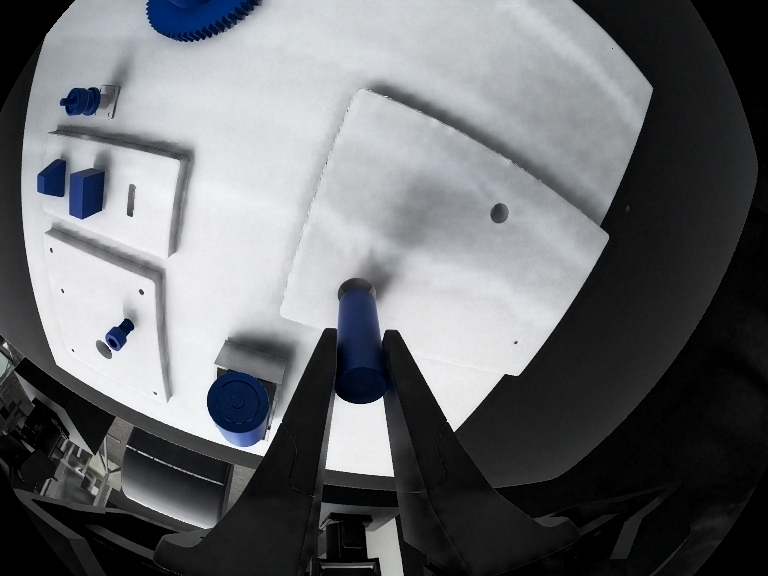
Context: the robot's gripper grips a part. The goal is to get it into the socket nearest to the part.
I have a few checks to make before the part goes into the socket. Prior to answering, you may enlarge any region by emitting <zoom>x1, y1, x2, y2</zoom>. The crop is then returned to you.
<zoom>280, 270, 450, 440</zoom>
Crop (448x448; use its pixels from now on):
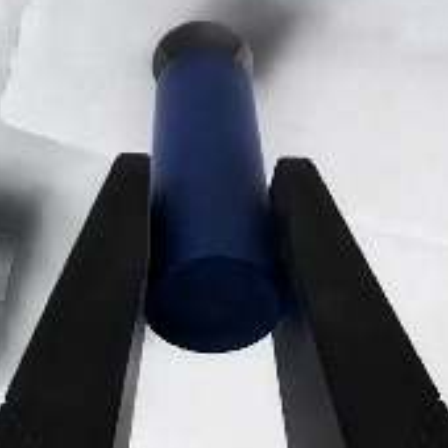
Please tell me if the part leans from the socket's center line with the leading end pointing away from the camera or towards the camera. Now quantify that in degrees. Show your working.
Leading end at [204, 92]
30 mm back along its center line: [208, 206]
If it were straight, that would be at [209, 210]
The difference has a component of 3.8 px towards the camera
At about 5.76 px/mm, that's 3.8 / 5.76 = 0.7 mm
Its rear end leans asin(0.7 / 30) = 1° that way, so its leading end points away from the camera
So: away, 1°
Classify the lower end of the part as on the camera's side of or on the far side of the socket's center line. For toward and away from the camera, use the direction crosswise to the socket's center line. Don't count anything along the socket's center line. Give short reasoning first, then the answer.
Leading end at [204, 92], socket at [202, 66]
Gap along the axis ≈ 5.1 mm
Pushed straight in, it lands at [203, 76]
Its miss has a component of 10.7 px away from the camera
Scale that way ≈ 5.11 px/mm
Offset = 10.7 / 5.11 = 2.1 mm
So: far side
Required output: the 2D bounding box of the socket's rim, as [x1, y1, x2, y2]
[152, 21, 252, 107]
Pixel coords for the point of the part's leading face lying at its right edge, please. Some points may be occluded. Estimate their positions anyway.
[253, 90]
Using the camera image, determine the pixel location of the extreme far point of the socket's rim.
[204, 108]
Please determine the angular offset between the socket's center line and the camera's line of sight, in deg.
30°
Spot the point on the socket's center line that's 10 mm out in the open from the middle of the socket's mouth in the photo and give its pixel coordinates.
[203, 97]
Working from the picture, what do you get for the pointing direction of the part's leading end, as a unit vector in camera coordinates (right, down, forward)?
[-0.10, -0.45, 0.89]
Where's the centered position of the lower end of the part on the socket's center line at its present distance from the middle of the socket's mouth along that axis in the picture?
[203, 81]
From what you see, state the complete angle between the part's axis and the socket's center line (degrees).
1°
